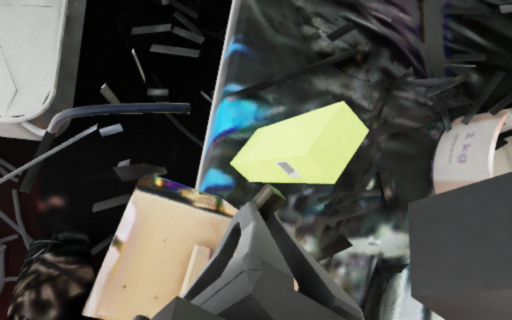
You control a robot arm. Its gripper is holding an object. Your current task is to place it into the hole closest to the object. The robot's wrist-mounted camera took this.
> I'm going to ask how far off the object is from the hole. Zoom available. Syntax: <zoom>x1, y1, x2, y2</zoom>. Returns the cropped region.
<zoom>250, 140, 350, 240</zoom>
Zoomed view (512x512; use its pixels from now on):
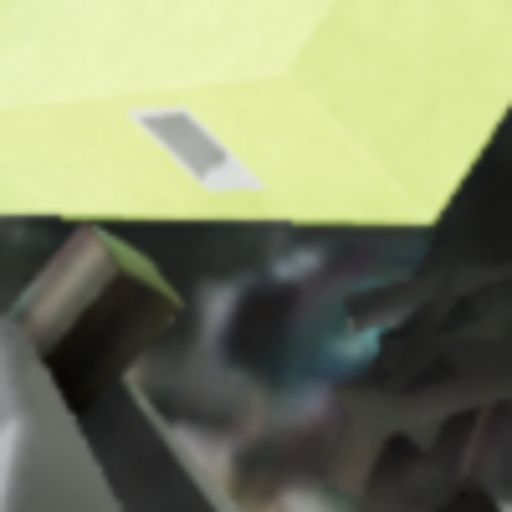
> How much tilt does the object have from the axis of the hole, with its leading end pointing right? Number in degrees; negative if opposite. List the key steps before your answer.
Leading end at [134, 261]
10 mm back along its center line: [77, 329]
If it were straight, that would be at [82, 333]
The difference has a component of 6.5 px left
At about 9.15 px/mm, that's 6.5 / 9.15 = 0.7 mm
Its tail end leans asin(0.7 / 10) = 4° that way, so its leading end points right
Answer: 4
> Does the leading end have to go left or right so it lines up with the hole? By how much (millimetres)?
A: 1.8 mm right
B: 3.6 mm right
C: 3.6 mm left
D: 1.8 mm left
D
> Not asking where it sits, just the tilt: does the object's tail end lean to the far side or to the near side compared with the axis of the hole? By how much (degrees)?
Far side, 27°
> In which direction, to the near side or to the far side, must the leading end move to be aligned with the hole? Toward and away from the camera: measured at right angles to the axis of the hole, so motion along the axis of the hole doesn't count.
Far side
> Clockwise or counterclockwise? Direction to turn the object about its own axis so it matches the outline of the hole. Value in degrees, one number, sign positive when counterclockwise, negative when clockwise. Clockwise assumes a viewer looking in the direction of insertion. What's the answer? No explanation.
17
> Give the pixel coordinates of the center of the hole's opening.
[195, 149]
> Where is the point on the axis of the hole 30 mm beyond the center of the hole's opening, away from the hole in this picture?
[45, 356]
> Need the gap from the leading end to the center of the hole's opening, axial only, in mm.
16.2 mm
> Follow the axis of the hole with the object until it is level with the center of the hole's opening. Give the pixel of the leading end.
[214, 150]
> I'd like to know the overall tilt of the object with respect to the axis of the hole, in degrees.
27°
